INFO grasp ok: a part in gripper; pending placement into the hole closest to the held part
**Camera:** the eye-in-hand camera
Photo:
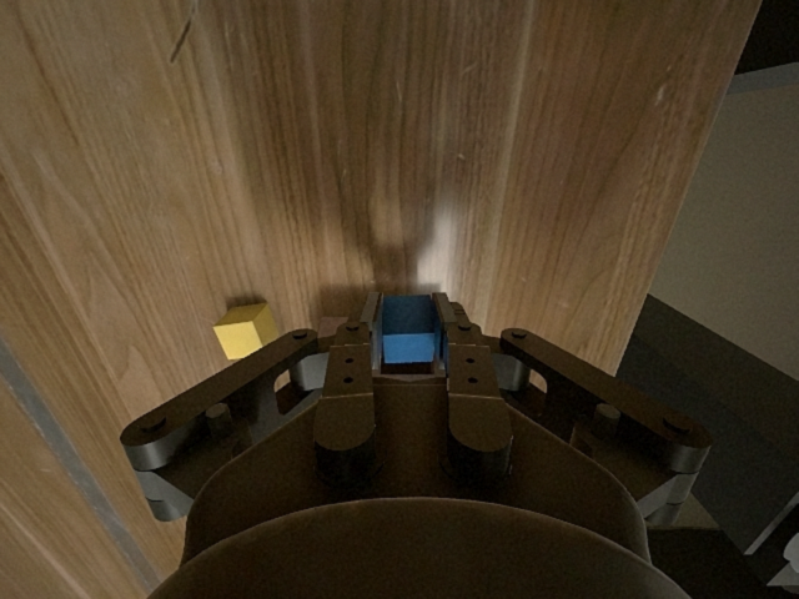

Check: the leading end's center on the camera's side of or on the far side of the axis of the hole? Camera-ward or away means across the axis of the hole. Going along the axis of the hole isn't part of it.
far side
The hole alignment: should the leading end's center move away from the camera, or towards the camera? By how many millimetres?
towards, 3.1 mm
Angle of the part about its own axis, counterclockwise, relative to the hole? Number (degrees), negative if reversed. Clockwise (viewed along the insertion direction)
+2
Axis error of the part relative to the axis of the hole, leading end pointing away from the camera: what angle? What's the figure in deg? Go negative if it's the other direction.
-1
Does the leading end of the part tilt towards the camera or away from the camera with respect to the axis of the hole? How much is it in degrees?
towards, 1°
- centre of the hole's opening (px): [406, 350]
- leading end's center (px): [407, 342]
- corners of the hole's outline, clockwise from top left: [380, 328], [430, 328], [434, 374], [378, 374]
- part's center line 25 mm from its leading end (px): [407, 313]
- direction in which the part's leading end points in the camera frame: [0.01, 0.67, 0.74]
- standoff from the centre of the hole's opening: 3.0 mm
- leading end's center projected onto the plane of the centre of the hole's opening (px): [407, 345]
